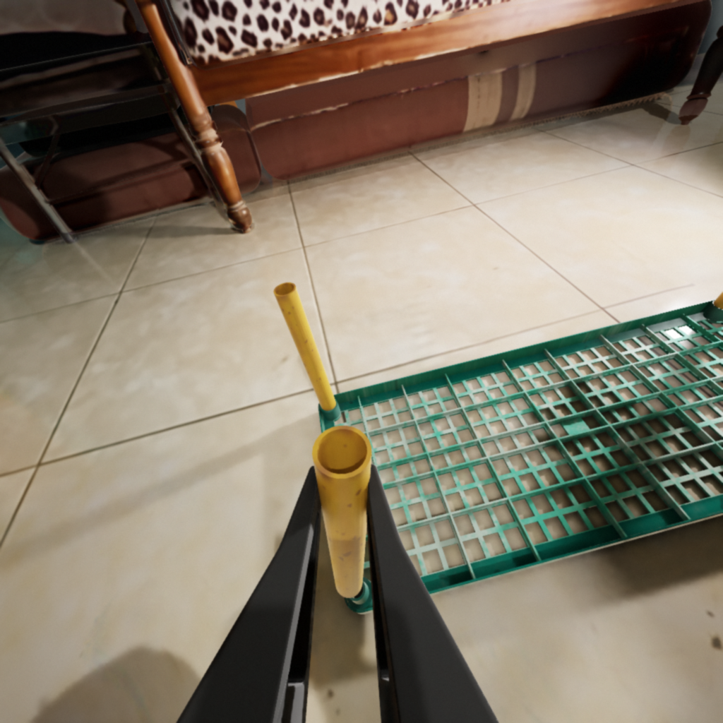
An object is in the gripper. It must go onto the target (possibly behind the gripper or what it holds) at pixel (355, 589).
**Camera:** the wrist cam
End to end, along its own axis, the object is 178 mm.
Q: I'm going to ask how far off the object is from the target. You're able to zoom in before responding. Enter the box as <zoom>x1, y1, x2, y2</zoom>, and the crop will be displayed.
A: <zoom>320, 530, 420, 630</zoom>
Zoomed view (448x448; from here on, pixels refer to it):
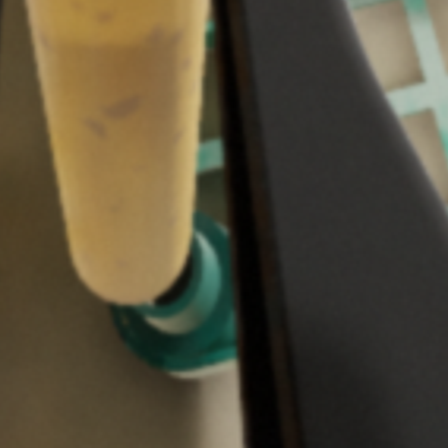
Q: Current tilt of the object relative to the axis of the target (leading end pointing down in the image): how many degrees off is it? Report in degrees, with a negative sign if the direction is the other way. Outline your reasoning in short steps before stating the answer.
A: Leading end at x=130, y=230
50 mm back along its center line: x=125, y=140
If it were straight, that would be at x=68, y=175
The difference has a component of 34.7 px up in the image
At about 8.74 px/mm, that's 34.7 / 8.74 = 4.0 mm
Its tail end leans asin(4.0 / 50) = 5° that way, so its leading end points down in the image
So: +5
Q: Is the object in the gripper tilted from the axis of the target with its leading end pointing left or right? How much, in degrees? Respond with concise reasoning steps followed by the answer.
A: Leading end at x=130, y=230
50 mm back along its center line: x=125, y=140
If it were straight, that would be at x=68, y=175
The difference has a component of 54.5 px right
At about 7.29 px/mm, that's 54.5 / 7.29 = 7.5 mm
Its tail end leans asin(7.5 / 50) = 9° that way, so its leading end points left
So: Left, 9 deg
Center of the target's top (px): x=160, y=264
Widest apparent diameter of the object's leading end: 147 px
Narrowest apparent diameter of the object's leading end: 122 px
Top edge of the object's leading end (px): x=131, y=158
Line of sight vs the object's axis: 12 deg
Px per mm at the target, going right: 5.5
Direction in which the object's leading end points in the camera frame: [-0.01, 0.72, 0.69]
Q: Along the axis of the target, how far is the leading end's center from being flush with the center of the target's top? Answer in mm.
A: Can't tell exactly when looking along the axis: about 18 to 50 mm. A side view would help.
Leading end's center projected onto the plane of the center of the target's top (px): x=163, y=260
